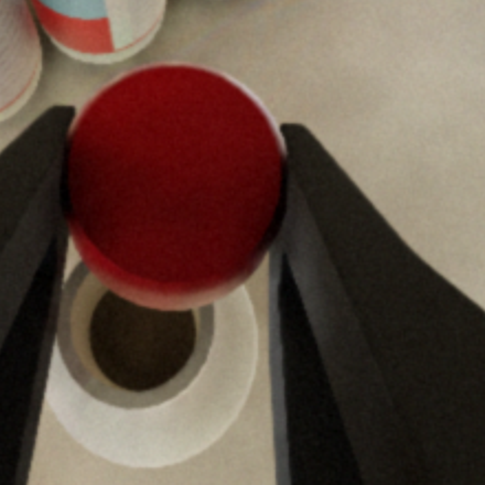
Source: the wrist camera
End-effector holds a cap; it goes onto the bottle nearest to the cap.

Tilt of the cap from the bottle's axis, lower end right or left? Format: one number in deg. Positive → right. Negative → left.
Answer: -1
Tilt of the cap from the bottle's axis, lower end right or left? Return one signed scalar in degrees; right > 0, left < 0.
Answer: -1
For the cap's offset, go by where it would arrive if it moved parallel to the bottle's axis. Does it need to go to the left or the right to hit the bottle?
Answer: left
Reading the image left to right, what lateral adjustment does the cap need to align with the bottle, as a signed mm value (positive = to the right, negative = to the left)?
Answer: -5 mm
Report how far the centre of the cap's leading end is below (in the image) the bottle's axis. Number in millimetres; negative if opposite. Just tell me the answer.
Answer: -12
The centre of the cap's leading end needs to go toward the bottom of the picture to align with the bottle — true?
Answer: Yes
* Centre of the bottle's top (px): (135, 319)
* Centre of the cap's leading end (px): (172, 195)
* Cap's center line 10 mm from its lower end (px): (174, 178)
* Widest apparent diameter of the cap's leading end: 220 px
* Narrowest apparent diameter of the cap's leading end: 213 px
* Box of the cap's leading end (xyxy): [65, 91, 279, 310]
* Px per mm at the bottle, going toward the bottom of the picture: 8.2
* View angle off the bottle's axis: 4°
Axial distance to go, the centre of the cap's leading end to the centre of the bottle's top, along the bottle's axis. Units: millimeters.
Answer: Can't tell exactly from nearly end-on: about 18 to 33 mm. A look from the side would settle it.
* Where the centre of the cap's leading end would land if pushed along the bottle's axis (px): (173, 225)
